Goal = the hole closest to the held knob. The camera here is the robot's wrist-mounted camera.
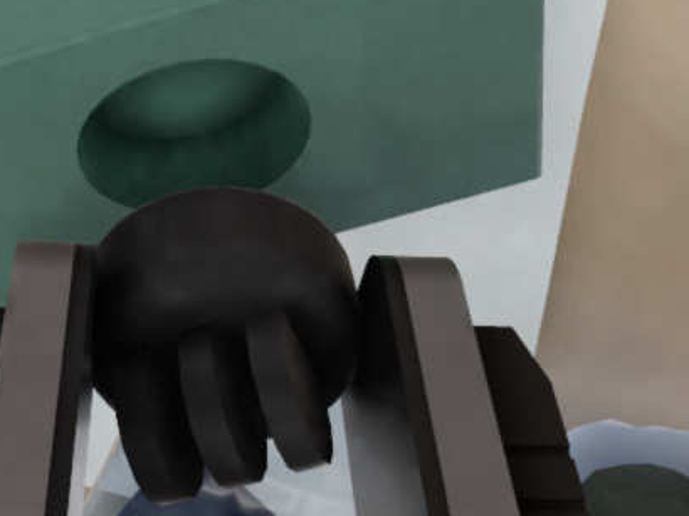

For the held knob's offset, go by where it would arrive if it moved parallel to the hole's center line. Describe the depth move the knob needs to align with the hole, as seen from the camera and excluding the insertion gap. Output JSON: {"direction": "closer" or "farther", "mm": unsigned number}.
{"direction": "farther", "mm": 1.6}

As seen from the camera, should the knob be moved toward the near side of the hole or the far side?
far

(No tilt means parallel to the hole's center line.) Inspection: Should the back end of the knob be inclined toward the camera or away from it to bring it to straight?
The back end should be inclined 14° away from the camera.

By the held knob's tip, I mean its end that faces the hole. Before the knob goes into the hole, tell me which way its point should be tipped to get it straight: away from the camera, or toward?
Toward

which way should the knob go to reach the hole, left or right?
right

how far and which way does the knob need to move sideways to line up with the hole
0.6 mm right

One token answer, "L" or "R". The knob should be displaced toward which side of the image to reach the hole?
R

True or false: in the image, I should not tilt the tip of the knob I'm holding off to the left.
False

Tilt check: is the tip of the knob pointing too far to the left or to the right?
right
